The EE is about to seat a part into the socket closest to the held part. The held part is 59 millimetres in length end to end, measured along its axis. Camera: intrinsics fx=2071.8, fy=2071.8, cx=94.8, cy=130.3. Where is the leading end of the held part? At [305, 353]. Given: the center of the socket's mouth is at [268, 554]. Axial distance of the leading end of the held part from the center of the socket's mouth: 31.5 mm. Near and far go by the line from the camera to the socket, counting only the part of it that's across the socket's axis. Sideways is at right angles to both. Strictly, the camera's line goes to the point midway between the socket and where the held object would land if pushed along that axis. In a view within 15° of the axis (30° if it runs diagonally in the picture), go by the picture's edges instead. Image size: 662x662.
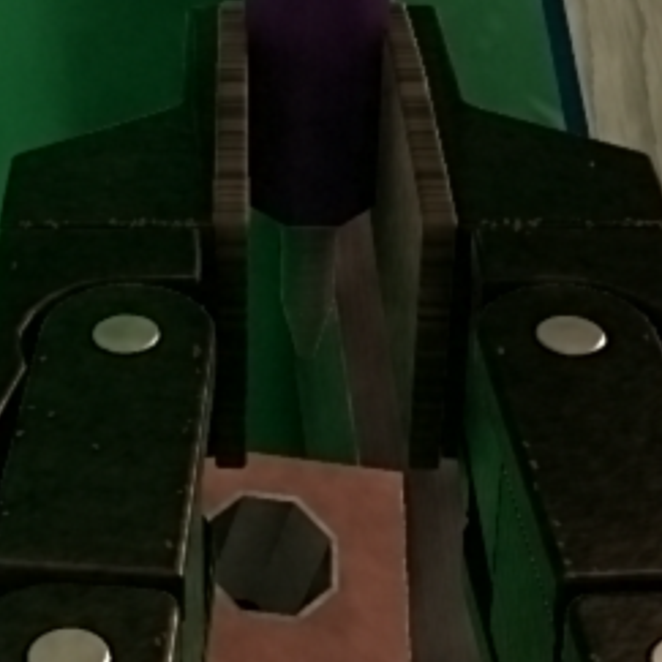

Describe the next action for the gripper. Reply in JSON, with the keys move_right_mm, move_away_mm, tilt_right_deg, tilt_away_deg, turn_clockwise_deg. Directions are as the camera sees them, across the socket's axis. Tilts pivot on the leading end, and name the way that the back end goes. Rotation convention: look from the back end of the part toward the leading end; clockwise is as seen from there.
{"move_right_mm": 3.7, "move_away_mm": -0.6, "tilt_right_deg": 15, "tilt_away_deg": -11, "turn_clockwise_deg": 0}

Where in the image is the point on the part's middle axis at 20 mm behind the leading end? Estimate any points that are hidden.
[311, 161]

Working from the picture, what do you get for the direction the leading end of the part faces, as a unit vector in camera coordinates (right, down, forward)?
[0.03, 0.83, 0.55]
